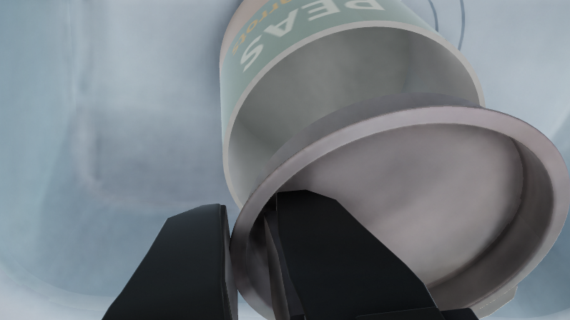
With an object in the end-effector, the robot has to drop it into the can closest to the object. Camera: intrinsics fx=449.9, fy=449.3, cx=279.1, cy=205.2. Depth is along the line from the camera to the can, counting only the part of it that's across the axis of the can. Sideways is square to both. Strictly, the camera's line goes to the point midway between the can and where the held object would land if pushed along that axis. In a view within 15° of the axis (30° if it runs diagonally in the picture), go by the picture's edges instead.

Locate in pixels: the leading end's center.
(382, 216)
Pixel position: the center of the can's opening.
(354, 156)
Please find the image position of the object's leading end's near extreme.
(334, 110)
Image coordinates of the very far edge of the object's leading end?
(414, 287)
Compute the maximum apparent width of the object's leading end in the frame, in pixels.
287
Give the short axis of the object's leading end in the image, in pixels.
193
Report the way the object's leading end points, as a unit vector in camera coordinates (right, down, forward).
[-0.10, -0.68, 0.73]
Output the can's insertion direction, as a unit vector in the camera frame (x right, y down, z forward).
[-0.12, -0.63, 0.77]
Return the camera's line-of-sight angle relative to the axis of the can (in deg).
37
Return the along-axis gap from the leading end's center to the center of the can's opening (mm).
17
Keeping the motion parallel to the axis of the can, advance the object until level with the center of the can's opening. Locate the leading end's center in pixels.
(361, 170)
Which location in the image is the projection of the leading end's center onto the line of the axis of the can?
(375, 201)
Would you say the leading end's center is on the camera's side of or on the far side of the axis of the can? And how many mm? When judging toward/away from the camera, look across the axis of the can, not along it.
5 mm to the far side
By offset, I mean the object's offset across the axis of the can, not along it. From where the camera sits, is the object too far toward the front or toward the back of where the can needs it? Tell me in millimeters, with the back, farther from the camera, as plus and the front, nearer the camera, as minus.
+5 mm
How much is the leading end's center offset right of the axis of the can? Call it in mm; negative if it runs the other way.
0
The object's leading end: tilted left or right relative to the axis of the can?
Right
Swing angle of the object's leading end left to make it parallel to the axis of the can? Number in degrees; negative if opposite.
+3
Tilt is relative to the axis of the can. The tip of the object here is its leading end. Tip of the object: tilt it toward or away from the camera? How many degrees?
Away, 3°
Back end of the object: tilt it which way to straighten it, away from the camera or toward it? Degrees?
Toward the camera, 3°
